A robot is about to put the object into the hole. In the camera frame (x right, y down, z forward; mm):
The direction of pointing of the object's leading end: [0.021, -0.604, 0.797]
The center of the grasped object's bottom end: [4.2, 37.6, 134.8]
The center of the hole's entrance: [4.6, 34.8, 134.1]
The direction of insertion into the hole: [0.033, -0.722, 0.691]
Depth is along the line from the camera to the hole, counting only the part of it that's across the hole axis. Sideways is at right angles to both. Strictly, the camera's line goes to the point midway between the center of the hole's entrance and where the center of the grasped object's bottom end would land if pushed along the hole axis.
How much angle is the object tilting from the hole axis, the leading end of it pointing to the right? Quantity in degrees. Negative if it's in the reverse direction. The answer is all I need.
-1
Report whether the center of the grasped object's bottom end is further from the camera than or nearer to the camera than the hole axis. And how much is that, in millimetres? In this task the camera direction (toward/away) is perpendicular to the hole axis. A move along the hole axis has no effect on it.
Further, 2.5 mm
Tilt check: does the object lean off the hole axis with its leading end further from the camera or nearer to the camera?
Further
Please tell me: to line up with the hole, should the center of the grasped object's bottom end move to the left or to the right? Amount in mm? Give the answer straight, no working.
Right, 0.4 mm
